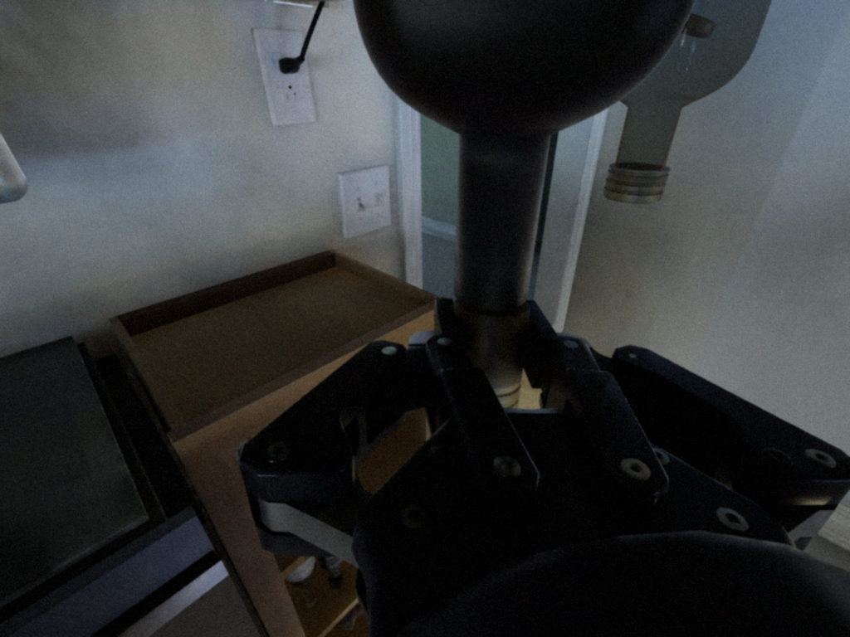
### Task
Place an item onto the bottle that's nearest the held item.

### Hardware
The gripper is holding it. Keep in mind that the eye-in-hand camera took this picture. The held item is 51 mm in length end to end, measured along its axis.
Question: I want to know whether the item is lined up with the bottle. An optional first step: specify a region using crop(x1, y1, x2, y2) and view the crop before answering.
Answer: crop(420, 260, 570, 410)
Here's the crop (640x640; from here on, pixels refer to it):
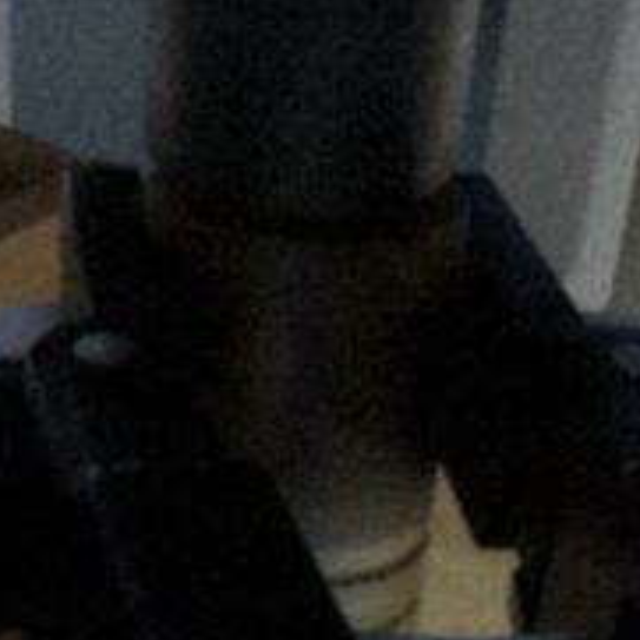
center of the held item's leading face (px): (305, 187)
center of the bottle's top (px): (299, 140)
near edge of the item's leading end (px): (302, 237)
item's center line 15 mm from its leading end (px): (290, 335)
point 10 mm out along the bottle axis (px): (291, 233)
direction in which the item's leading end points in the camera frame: [0.04, -0.94, -0.33]
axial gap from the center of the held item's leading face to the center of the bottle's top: 4.7 mm
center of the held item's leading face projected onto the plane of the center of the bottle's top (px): (309, 143)
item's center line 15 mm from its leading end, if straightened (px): (293, 321)
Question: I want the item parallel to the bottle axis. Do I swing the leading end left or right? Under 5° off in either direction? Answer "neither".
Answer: neither
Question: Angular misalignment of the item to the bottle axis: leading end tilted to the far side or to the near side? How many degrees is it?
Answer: 12° to the far side
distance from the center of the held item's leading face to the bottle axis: 1.0 mm
